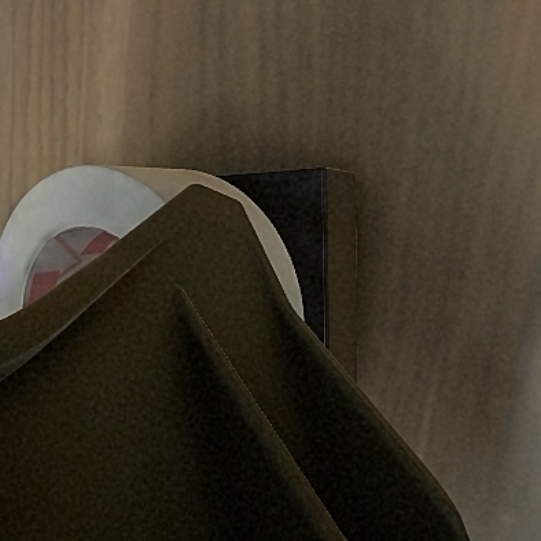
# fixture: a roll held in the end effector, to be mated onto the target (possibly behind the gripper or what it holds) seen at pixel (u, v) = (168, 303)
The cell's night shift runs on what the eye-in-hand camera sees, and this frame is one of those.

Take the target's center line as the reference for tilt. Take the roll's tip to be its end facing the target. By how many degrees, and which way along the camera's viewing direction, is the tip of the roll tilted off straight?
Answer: 5° toward the camera
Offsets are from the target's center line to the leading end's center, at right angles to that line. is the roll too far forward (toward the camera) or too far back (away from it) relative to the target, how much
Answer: too far forward, 16.1 mm
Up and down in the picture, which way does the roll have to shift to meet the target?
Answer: Up
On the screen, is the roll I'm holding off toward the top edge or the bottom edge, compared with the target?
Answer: bottom
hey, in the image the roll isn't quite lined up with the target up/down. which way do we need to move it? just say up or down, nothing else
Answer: up
